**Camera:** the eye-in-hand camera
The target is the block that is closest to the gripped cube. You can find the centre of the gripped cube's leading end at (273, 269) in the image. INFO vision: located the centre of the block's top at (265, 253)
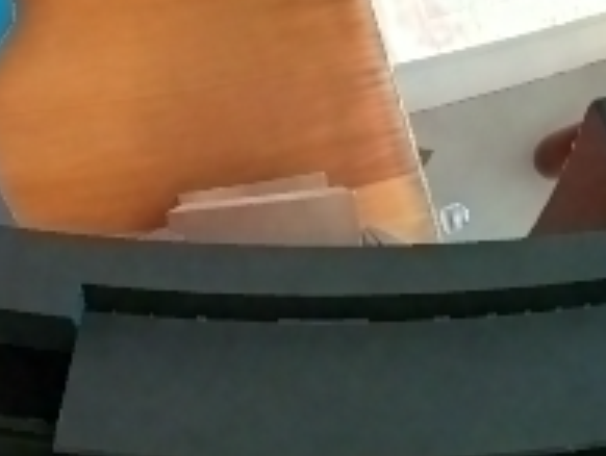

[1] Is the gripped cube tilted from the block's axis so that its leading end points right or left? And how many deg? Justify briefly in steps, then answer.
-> Leading end at (273, 269)
10 mm back along its center line: (272, 276)
If it were straight, that would be at (285, 267)
The difference has a component of 12.5 px left
At about 5.6 px/mm, that's 12.5 / 5.6 = 2.2 mm
Its rear end leans asin(2.2 / 10) = 13° that way, so its leading end points right
So: right, 13 degrees
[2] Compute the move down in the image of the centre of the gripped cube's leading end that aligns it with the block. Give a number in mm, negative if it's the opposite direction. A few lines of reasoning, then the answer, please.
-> Leading end at (273, 269), block at (265, 253)
Gap along the axis ≈ 7.9 mm
Pushed straight on, it lands at (264, 271)
Its miss has a component of 18.3 px down in the image
Scale that way ≈ 4.89 px/mm
Offset = 18.3 / 4.89 = 3.7 mm
So: -3.7
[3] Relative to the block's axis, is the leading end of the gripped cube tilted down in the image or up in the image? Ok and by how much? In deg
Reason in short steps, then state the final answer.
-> Leading end at (273, 269)
10 mm back along its center line: (272, 276)
If it were straight, that would be at (285, 267)
The difference has a component of 8.5 px down in the image
At about 5.4 px/mm, that's 8.5 / 5.4 = 1.6 mm
Its rear end leans asin(1.6 / 10) = 9° that way, so its leading end points up in the image
So: up, 9 degrees
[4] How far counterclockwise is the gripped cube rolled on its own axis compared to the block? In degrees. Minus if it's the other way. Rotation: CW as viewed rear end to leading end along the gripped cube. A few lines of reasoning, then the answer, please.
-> Across its leading end, its midline runs from (193, 277) to (352, 259)
Matched to the block, that would run from (193, 281) to (352, 255)
So it's rolled about 3° clockwise
So: -3
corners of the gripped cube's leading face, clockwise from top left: (185, 203), (343, 185), (362, 332), (201, 349)
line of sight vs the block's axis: 13 degrees
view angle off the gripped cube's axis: 7 degrees
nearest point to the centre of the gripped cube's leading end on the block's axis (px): (274, 250)
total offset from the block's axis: 3.8 mm
